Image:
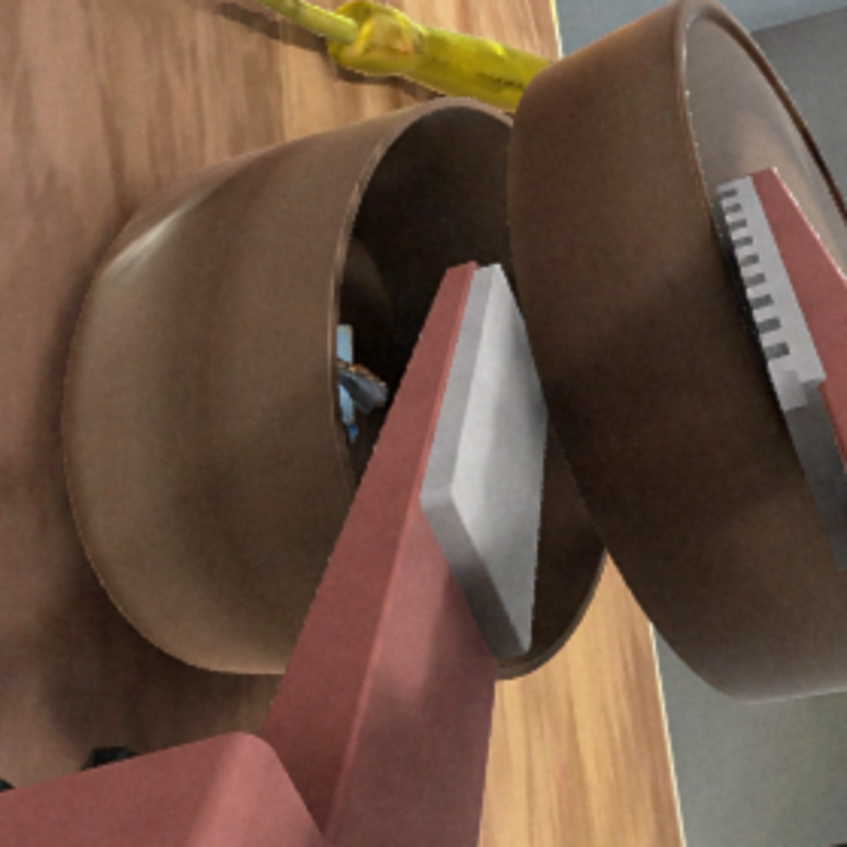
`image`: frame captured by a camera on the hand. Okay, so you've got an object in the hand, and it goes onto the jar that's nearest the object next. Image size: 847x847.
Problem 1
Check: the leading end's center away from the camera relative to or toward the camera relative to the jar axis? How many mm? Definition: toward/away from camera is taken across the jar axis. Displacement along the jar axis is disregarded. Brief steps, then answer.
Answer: Leading end at (677, 343), jar at (508, 362)
Gap along the axis ≈ 34.3 mm
Pushed straight on, it lands at (491, 369)
Its miss has a component of 17.7 px toward the camera
Scale that way ≈ 2.9 px/mm
Offset = 17.7 / 2.9 = 6.1 mm
Answer: Toward, 6.1 mm

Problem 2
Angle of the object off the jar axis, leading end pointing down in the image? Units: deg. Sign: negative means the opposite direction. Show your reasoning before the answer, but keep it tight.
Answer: Leading end at (677, 343)
10 mm back along its center line: (735, 323)
If it were straight, that would be at (738, 334)
The difference has a component of 11.3 px up in the image
At about 6.74 px/mm, that's 11.3 / 6.74 = 1.7 mm
Its back end leans asin(1.7 / 10) = 10° that way, so its leading end points down in the image
Answer: +10
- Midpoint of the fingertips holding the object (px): (632, 290)
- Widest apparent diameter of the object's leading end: 673 px
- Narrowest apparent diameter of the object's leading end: 228 px
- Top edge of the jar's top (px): (477, 98)
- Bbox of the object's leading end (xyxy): [506, 63, 810, 701]
